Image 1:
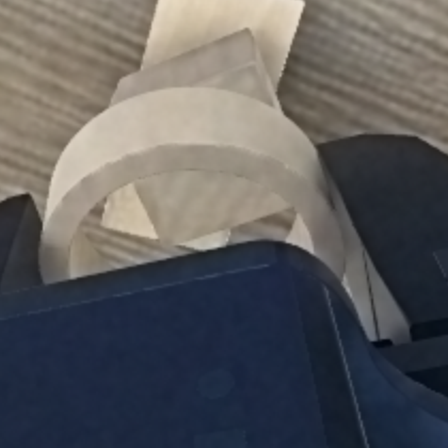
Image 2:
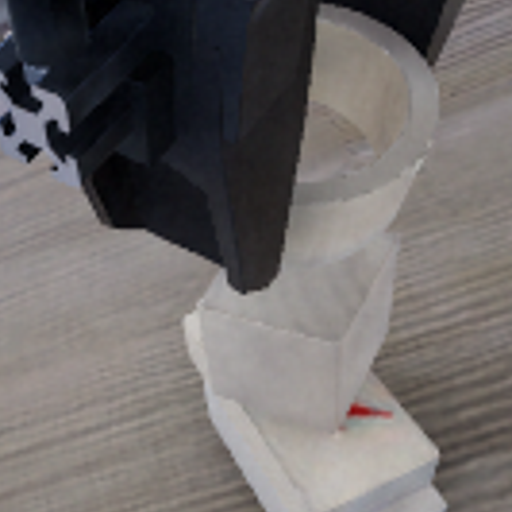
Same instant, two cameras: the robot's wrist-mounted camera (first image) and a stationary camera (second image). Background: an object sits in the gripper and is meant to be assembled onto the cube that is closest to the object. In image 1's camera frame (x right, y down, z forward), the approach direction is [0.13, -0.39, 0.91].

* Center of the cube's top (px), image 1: (207, 161)
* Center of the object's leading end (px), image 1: (186, 206)
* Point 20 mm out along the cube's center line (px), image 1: (207, 203)
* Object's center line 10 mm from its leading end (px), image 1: (188, 247)
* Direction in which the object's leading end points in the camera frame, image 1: [0.06, -0.59, 0.80]
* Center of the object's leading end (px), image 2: (273, 167)
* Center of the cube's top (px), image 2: (296, 269)
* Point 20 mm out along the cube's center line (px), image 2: (295, 188)
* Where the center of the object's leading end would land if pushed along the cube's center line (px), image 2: (278, 274)
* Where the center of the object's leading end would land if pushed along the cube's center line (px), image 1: (189, 152)

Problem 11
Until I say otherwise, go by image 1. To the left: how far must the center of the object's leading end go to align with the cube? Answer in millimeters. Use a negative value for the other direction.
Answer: -3.2

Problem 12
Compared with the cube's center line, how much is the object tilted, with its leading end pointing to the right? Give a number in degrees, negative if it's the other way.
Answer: -3

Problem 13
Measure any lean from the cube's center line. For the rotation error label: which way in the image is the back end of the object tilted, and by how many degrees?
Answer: Right, 3°

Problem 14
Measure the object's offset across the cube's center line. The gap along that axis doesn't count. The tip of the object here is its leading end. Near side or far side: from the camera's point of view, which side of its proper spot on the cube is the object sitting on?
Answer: Near side

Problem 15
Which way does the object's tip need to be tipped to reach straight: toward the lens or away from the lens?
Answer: Away from the lens, by 13°.

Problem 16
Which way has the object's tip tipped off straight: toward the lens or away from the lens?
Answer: Toward the lens, by 13°.
